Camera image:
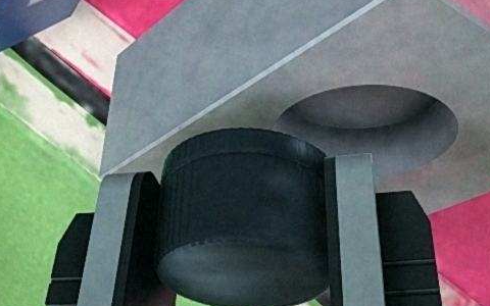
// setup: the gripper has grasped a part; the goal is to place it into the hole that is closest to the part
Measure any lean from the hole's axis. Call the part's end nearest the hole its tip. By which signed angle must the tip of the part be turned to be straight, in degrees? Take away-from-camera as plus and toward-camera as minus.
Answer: -2.8°
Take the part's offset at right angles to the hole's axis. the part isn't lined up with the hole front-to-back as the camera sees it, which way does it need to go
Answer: back, away from the camera
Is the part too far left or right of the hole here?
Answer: left
